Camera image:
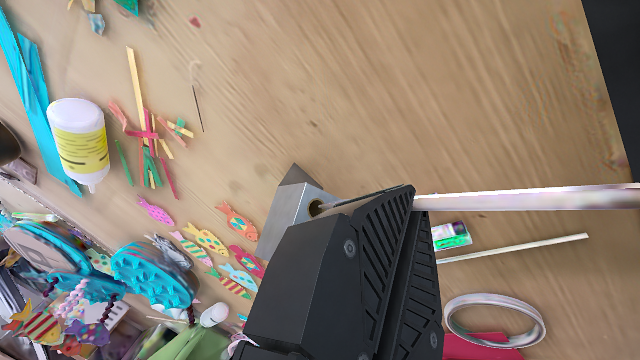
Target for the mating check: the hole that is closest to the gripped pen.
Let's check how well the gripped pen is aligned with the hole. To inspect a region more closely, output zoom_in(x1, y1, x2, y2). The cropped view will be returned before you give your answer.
zoom_in(280, 140, 380, 240)
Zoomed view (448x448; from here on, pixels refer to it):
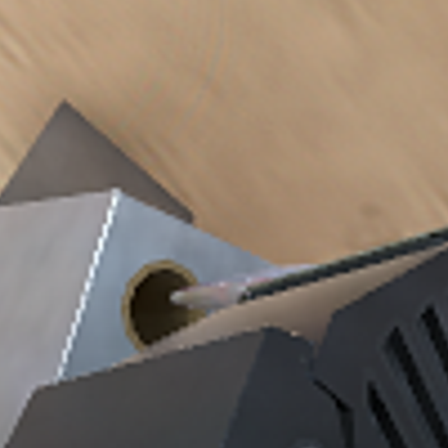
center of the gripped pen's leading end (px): x=178, y=297
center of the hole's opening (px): x=164, y=310
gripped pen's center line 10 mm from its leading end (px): x=219, y=296
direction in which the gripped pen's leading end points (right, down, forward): [-0.56, 0.10, 0.82]
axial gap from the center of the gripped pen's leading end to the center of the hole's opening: 1 mm
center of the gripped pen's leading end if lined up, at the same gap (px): x=167, y=310
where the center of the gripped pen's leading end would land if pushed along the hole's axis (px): x=174, y=297
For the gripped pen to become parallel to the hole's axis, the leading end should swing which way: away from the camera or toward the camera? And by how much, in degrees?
0°
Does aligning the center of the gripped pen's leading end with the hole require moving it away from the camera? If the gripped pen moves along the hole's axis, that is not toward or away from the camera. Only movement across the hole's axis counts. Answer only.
no
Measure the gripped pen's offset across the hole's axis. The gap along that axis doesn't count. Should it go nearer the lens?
Yes
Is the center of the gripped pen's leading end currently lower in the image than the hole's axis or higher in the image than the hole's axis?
higher
